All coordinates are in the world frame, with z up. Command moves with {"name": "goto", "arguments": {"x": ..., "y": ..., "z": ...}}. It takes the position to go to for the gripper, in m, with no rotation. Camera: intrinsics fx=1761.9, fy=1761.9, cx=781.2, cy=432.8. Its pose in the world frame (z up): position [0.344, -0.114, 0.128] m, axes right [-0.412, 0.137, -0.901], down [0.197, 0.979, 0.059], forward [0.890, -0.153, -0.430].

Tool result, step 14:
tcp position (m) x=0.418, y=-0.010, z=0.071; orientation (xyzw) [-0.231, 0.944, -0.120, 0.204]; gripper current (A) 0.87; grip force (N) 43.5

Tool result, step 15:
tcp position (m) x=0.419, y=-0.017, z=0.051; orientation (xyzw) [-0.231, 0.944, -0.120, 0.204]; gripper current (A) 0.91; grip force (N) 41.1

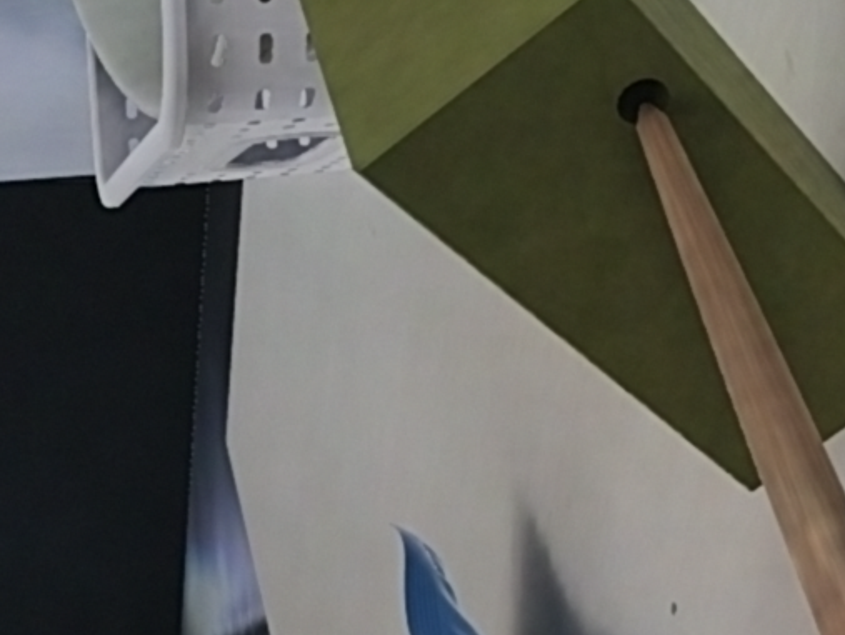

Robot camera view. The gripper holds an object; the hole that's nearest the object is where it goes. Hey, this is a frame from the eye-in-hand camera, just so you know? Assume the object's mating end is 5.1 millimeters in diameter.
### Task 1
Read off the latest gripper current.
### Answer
0.91 A
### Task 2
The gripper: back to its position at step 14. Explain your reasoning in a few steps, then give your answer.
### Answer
Now at x=0.419, y=-0.017, z=0.051
Move by x=-0.001, y=0.007, z=0.020
x: 0.419 - 0.001 = 0.418
y: -0.017 + 0.007 = -0.010
z: 0.051 + 0.020 = 0.071
=> {"name": "goto", "arguments": {"x": 0.418, "y": -0.010, "z": 0.071}}
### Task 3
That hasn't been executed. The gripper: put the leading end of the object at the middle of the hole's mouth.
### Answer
{"name": "goto", "arguments": {"x": 0.419, "y": -0.017, "z": 0.051}}
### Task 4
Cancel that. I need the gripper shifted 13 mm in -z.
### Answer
{"name": "goto", "arguments": {"x": 0.419, "y": -0.017, "z": 0.038}}
